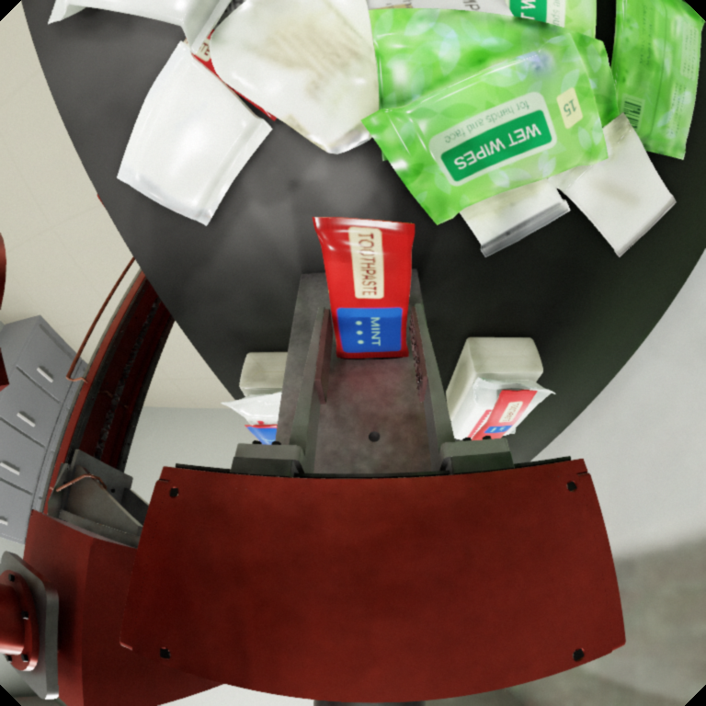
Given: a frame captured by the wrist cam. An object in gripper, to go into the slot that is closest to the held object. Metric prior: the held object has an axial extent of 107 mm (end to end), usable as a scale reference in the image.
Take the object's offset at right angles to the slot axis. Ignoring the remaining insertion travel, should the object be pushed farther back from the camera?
Yes.
